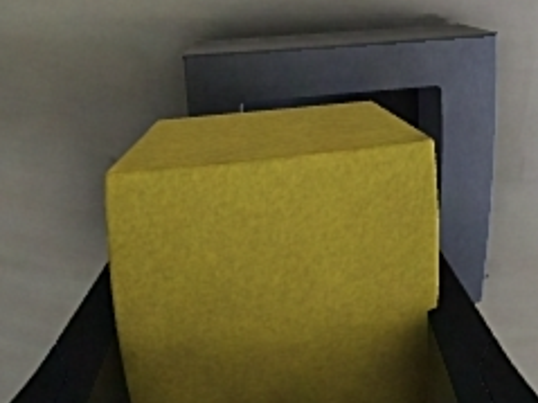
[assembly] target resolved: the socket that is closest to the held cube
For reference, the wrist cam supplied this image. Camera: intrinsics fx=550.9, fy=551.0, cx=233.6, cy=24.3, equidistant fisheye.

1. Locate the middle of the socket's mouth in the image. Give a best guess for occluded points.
(344, 190)
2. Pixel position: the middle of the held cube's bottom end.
(272, 214)
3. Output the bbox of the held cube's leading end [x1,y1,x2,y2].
[151, 98, 382, 312]
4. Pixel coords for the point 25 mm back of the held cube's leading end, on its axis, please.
(274, 248)
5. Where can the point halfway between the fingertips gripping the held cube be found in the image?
(269, 234)
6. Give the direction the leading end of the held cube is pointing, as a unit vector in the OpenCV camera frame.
[0.04, 0.01, 1.00]
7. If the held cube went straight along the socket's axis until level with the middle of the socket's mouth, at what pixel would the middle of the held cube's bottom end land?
(270, 184)
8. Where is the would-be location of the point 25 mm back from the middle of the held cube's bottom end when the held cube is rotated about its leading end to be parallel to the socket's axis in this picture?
(275, 257)
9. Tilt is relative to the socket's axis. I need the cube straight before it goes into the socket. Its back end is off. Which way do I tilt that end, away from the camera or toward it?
Away from the camera.
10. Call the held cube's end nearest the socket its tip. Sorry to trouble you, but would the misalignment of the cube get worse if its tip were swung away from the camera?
Yes
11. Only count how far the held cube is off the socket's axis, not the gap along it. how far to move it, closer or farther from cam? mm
farther, 8.3 mm
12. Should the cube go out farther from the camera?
Yes
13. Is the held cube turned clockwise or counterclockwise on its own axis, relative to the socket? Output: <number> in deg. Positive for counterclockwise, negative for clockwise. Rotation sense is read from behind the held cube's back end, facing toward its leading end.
1.5
